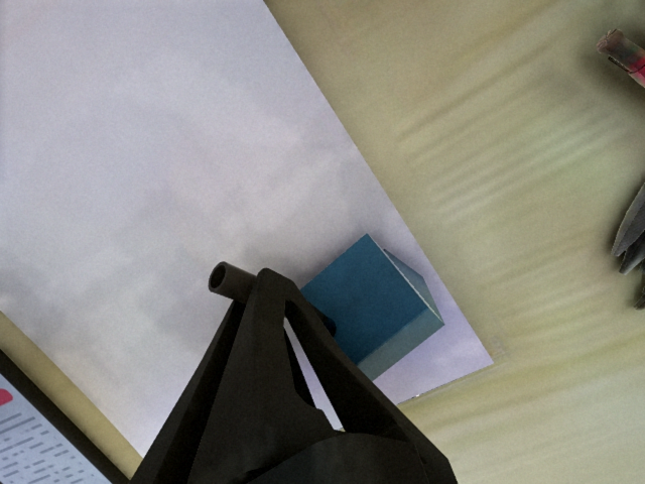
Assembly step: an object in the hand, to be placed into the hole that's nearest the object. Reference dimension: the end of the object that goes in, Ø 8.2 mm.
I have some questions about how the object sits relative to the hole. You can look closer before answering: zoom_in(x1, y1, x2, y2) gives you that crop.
zoom_in(280, 260, 390, 370)
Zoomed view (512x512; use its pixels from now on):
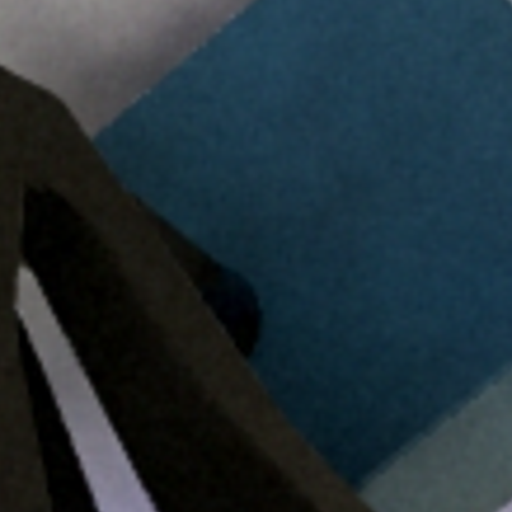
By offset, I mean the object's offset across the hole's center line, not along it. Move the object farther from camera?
No
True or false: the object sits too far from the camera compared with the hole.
True
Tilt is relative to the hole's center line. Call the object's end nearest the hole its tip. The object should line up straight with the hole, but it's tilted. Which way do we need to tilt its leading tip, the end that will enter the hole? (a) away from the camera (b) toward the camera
a
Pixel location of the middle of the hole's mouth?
(204, 326)
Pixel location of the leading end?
(208, 276)
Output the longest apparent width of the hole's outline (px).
130 px
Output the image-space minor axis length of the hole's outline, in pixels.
106 px
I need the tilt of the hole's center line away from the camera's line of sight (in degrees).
33.5 degrees
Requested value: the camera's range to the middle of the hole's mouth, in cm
15.8 cm
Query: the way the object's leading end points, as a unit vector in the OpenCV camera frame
[0.67, 0.40, 0.63]
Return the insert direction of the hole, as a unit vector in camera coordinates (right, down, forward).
[0.50, 0.43, 0.76]
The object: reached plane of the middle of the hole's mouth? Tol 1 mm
Yes
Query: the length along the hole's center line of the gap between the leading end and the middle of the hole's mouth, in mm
0.3 mm
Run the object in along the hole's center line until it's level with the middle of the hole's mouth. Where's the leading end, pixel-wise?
(210, 277)
